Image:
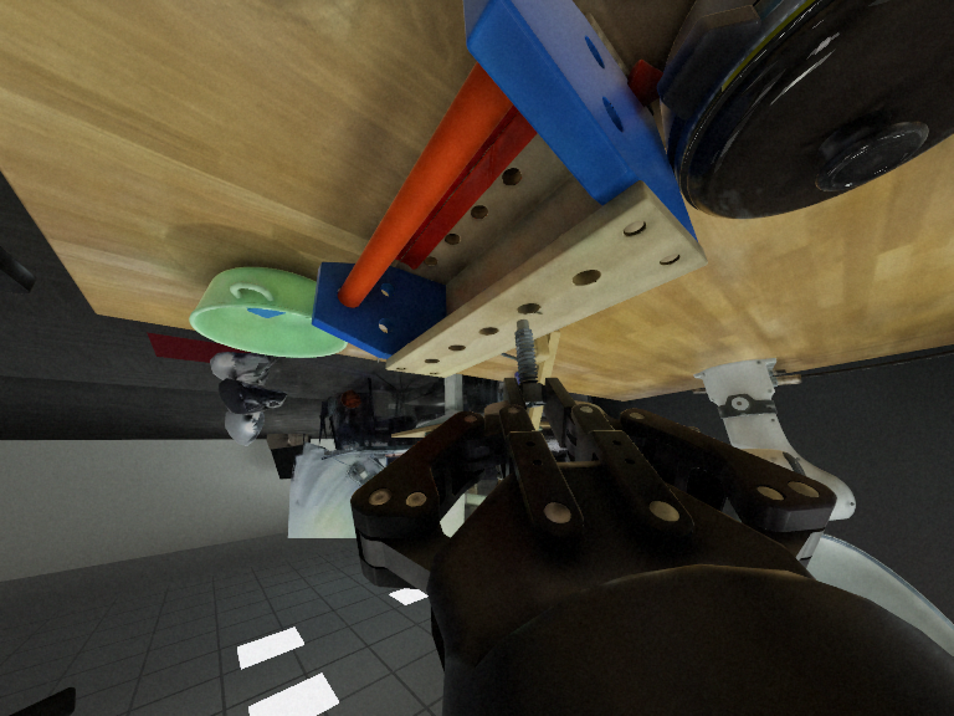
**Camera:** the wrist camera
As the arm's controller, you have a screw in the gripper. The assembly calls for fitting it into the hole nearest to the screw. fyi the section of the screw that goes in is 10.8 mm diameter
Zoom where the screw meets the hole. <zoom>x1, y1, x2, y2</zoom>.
<zoom>450, 260, 580, 390</zoom>
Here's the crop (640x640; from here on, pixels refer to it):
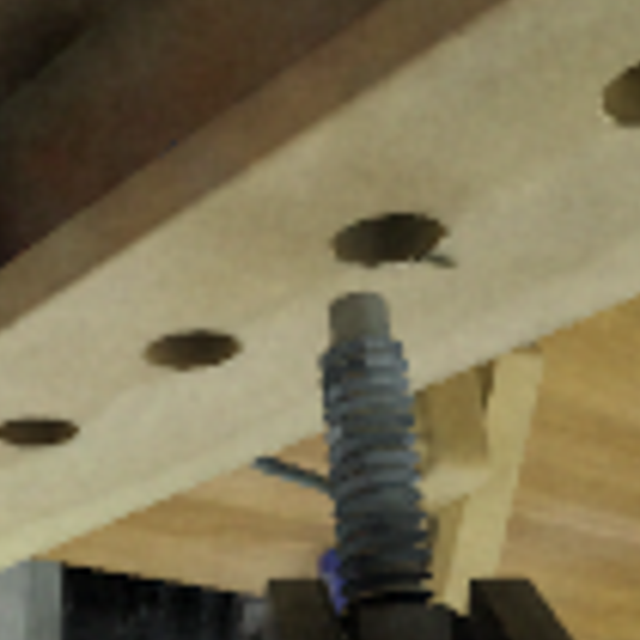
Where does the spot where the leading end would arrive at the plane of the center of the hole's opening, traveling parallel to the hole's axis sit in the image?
(349, 239)
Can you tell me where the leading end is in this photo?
(357, 302)
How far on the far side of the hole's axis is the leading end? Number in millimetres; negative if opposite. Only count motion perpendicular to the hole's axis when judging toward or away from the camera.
-2.3
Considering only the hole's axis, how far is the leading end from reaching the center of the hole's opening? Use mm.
8.9 mm
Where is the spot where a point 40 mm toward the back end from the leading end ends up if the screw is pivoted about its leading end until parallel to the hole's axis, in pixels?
(392, 615)
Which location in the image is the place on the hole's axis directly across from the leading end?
(395, 305)
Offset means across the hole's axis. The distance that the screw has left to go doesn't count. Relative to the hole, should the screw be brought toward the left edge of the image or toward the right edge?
It should be brought toward the right edge.
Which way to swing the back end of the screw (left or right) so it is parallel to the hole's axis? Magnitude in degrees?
Right, 1°
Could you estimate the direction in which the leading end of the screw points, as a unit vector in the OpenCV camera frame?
[-0.04, -0.94, 0.33]
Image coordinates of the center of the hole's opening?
(387, 241)
